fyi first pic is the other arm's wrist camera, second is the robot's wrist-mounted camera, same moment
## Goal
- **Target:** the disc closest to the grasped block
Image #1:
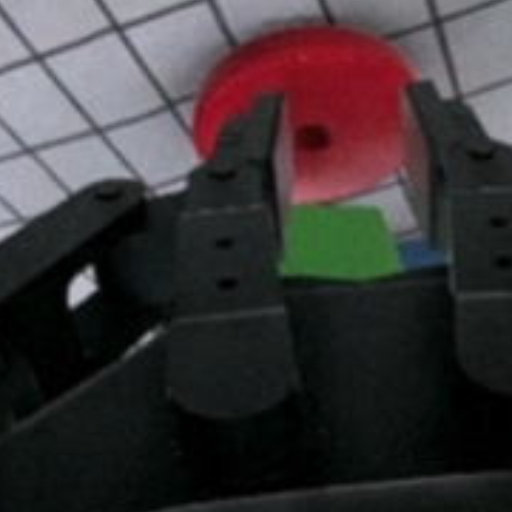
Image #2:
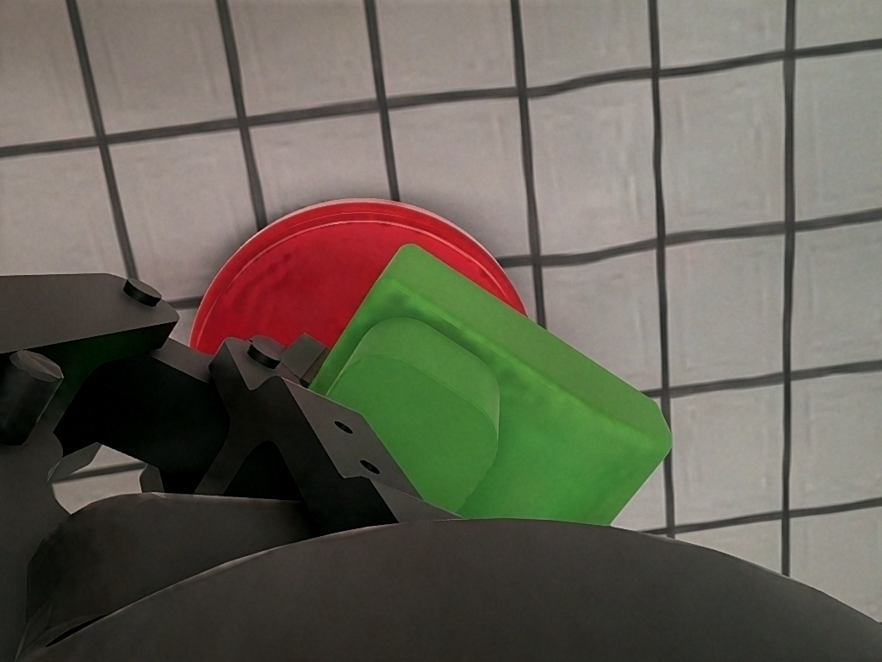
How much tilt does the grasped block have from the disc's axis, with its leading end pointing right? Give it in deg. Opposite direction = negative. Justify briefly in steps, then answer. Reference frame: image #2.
Leading end at (452, 441)
20 mm back along its center line: (445, 482)
If it were straight, that would be at (460, 482)
The difference has a component of 14.6 px left
At about 5.09 px/mm, that's 14.6 / 5.09 = 2.9 mm
Its back end leans asin(2.9 / 20) = 8° that way, so its leading end points right
Answer: 8
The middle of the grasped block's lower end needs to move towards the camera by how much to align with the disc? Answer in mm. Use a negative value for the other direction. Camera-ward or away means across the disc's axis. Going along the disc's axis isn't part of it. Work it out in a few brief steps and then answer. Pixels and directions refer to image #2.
Image #2: leading end at (452, 441), disc at (364, 381)
Image #1: leading end at (271, 257), disc at (311, 139)
Let g be the gap along the axis, d the offset away from image #2's camera, and s the offset to the right in image #2
s ≈ 20.7 mm
In image #2 it looks 11.7 mm out along the axis: 0.34 g + 0.93 d - 0.13 s = 11.7
In image #1 it looks 42.5 mm out along the axis: 0.77 g - 0.63 d + 0.12 s = 42.5
Solving: g = 49.7 mm, d = -2.7 mm
Answer: -2.7
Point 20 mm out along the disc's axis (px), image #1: (316, 177)
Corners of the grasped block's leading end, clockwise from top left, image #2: (406, 236), (664, 406), (492, 620), (254, 473)
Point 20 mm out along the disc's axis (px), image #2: (362, 408)
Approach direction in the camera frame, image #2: [-0.06, -0.28, 0.96]
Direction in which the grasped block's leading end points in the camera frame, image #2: [0.08, -0.28, 0.96]
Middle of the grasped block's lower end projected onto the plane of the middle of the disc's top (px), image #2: (438, 368)
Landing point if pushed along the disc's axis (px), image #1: (265, 154)
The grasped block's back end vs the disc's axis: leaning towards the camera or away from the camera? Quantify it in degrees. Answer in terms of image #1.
2 deg towards
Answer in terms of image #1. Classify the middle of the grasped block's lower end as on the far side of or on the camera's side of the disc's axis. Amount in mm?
7.3 mm to the far side
